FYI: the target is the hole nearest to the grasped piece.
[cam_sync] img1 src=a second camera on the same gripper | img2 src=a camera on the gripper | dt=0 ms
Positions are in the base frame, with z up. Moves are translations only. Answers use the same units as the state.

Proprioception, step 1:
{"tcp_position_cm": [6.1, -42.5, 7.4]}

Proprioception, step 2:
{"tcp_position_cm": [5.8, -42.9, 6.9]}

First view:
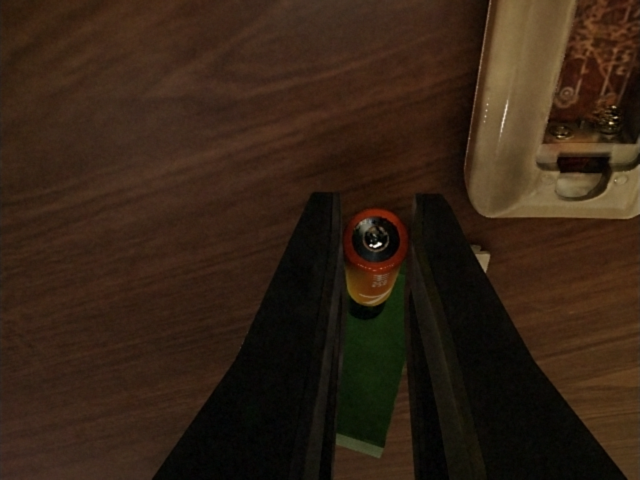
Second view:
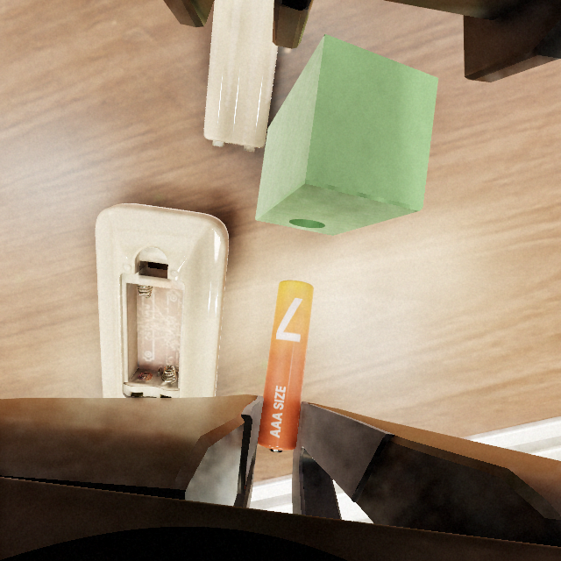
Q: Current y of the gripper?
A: -42.9 cm
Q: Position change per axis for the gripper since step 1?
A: [-0.3, -0.4, -0.5]
